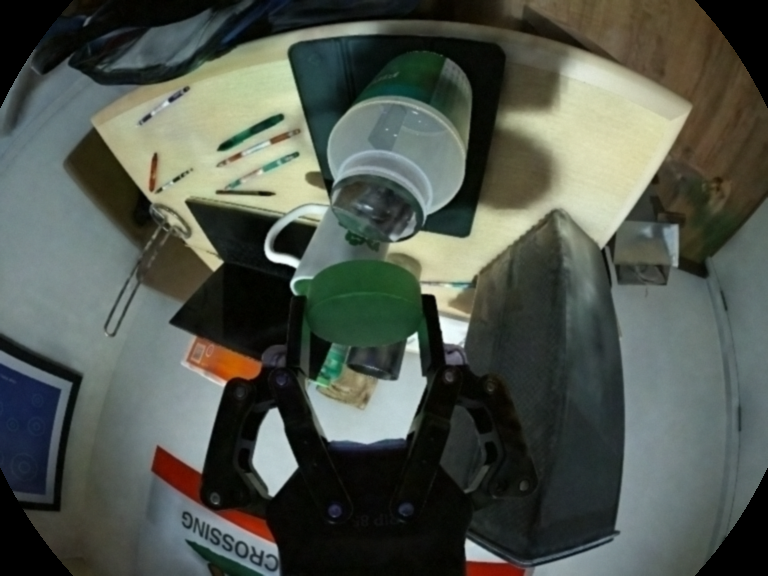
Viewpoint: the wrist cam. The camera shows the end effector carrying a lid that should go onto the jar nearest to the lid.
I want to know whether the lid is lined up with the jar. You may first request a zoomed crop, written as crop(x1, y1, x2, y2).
crop(260, 180, 480, 400)
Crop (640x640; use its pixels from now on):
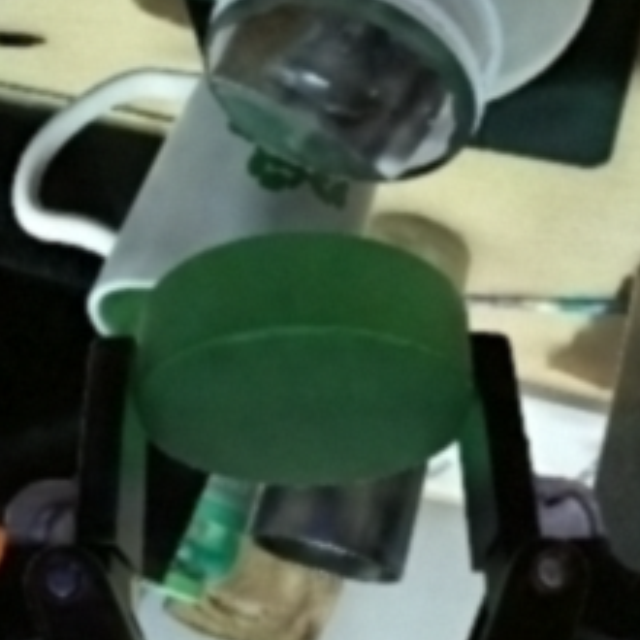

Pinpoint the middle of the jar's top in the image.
(333, 96)

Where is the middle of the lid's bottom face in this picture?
(304, 334)

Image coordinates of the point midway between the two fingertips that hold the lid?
(305, 335)

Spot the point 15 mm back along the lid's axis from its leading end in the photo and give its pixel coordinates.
(305, 406)

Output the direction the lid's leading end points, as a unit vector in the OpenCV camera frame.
[-0.04, -0.83, 0.55]

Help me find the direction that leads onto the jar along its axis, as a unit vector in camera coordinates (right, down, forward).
[0.25, -0.86, 0.45]

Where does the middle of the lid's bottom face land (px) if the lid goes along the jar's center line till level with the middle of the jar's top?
(346, 205)

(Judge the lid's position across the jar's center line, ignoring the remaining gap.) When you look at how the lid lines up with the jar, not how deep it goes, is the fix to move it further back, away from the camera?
No

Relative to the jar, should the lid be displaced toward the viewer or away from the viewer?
Toward the viewer

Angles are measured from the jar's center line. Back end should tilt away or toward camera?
away

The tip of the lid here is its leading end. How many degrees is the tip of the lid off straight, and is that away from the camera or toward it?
10°, away from the camera

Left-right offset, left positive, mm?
-8.9 mm

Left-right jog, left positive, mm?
8.9 mm

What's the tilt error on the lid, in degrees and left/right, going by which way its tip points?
15° left

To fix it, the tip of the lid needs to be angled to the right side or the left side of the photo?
It needs to be angled to the right side.
